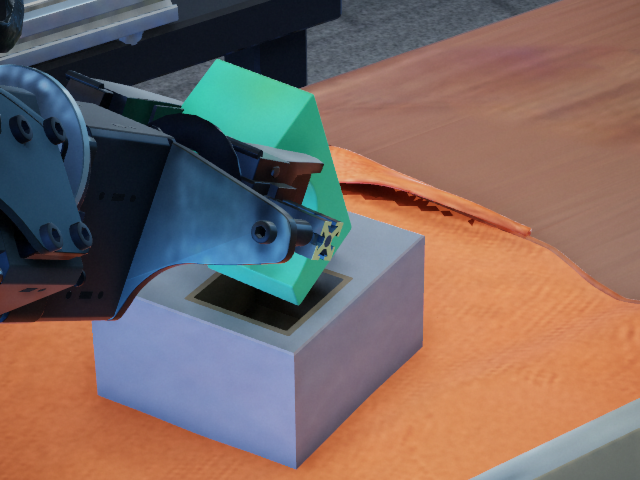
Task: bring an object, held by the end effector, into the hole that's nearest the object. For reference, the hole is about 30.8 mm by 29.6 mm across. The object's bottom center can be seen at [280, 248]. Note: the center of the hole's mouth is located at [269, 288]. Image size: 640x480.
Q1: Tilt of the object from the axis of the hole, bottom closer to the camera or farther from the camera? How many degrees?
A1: farther, 22°

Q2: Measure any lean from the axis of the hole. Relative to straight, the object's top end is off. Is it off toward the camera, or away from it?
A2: toward

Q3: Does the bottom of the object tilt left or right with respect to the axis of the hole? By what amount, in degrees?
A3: right, 10°

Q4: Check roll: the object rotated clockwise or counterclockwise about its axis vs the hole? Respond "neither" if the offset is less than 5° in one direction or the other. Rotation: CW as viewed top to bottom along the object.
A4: neither

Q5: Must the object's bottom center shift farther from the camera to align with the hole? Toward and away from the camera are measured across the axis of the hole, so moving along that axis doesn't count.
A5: no

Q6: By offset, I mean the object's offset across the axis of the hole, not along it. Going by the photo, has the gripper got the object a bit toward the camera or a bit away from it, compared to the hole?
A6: A bit away from the camera, 5 mm.
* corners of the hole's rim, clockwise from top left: [193, 297], [252, 248], [344, 279], [286, 331]
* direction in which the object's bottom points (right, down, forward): [0.18, 0.57, 0.80]
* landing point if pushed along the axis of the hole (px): [281, 278]
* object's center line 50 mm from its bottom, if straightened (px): [276, 89]
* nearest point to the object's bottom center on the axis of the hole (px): [268, 258]
